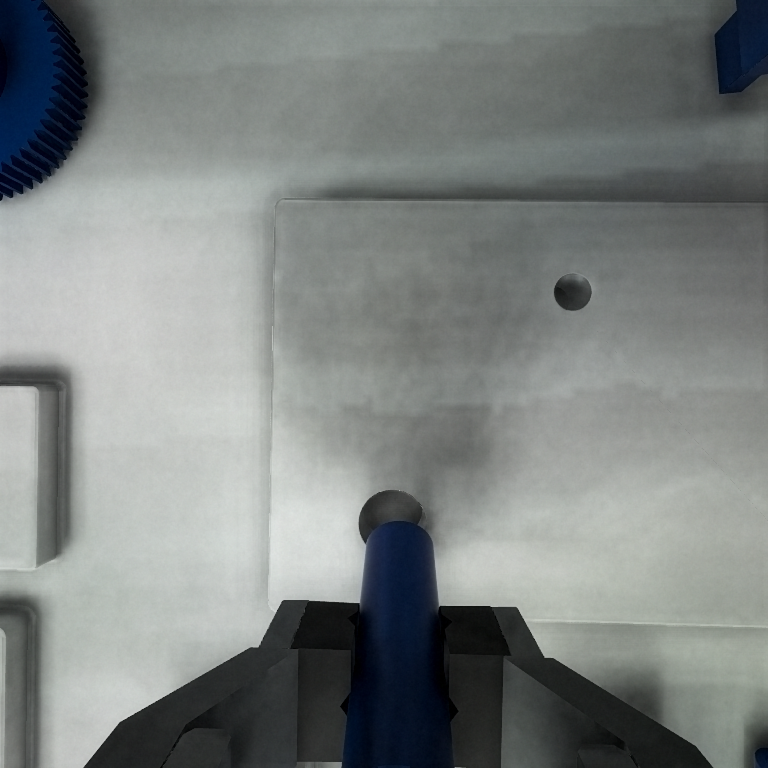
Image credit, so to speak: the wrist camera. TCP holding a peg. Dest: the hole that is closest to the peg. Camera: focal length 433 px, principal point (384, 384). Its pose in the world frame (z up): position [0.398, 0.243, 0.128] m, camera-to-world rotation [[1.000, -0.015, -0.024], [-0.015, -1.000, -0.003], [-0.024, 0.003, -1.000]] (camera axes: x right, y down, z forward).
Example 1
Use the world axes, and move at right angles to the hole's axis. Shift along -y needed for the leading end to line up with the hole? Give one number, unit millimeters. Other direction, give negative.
-4.1
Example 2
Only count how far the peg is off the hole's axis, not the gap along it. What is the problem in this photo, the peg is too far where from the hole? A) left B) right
B
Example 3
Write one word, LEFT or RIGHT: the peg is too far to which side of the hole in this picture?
RIGHT
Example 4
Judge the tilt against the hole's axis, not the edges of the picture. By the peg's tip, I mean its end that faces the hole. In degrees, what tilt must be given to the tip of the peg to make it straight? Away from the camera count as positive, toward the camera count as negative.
+21°
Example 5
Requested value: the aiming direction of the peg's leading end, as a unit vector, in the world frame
[0.02, 0.35, -0.94]
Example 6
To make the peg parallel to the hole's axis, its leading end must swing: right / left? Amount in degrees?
left, 1 deg
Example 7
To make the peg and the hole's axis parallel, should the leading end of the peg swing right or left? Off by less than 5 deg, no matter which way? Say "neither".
neither
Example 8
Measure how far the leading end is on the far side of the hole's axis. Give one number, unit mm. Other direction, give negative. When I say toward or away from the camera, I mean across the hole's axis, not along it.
4.1
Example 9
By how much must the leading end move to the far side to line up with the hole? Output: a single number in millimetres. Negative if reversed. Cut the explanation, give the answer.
-4.1
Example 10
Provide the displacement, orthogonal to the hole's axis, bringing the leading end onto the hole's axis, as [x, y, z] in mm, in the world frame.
[-1.7, 4.1, 0.0]
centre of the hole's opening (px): (392, 523)
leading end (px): (399, 547)
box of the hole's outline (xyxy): [359, 490, 425, 557]
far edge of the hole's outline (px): (392, 557)
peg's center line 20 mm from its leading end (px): (399, 619)
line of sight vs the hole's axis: 18 deg
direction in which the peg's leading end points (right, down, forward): [0.04, -0.35, 0.93]
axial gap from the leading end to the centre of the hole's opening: 4.8 mm
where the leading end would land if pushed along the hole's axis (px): (399, 539)
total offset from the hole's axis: 4.4 mm
